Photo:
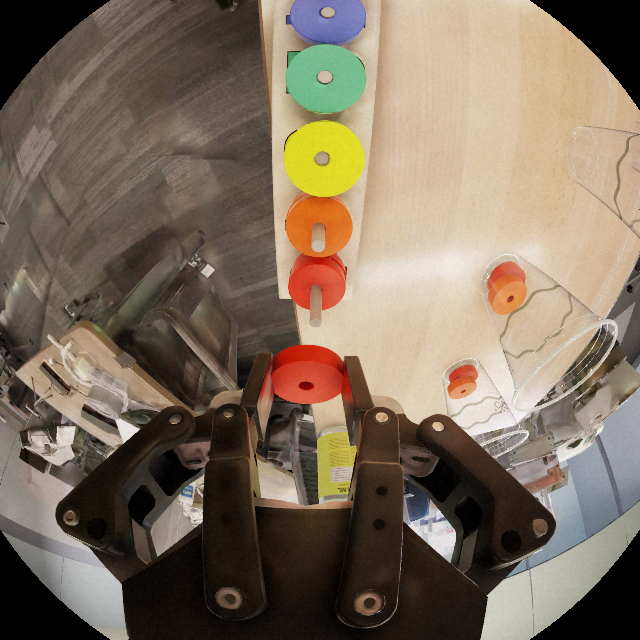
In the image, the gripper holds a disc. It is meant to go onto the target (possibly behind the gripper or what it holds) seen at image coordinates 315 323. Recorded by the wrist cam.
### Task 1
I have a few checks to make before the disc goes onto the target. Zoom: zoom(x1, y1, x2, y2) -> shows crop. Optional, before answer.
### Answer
zoom(250, 310, 360, 420)
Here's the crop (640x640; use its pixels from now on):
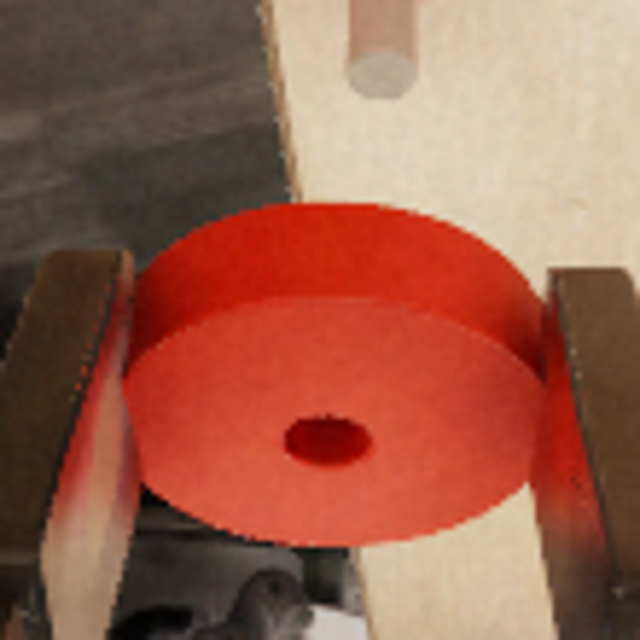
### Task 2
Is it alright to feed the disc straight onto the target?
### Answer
No. Move the disc 4 mm right and 8 mm toward the camera. Then slide it straight on.
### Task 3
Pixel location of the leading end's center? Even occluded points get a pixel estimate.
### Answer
(334,341)
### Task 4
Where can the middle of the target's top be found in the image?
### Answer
(382,78)
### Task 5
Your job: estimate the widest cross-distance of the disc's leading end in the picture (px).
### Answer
426 px
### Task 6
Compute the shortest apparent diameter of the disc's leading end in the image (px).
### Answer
259 px
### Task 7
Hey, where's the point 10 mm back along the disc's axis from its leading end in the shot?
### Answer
(333,436)
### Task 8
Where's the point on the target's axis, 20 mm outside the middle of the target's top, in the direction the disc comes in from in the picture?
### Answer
(381,241)
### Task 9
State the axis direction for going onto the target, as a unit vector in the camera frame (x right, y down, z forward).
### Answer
[-0.01, -0.68, 0.73]
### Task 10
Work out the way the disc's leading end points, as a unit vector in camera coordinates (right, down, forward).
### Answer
[-0.02, -0.67, 0.75]
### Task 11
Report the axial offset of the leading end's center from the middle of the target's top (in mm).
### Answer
25 mm
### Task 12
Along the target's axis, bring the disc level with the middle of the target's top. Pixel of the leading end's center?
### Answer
(340,139)
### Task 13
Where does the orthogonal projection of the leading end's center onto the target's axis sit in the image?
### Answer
(380,282)
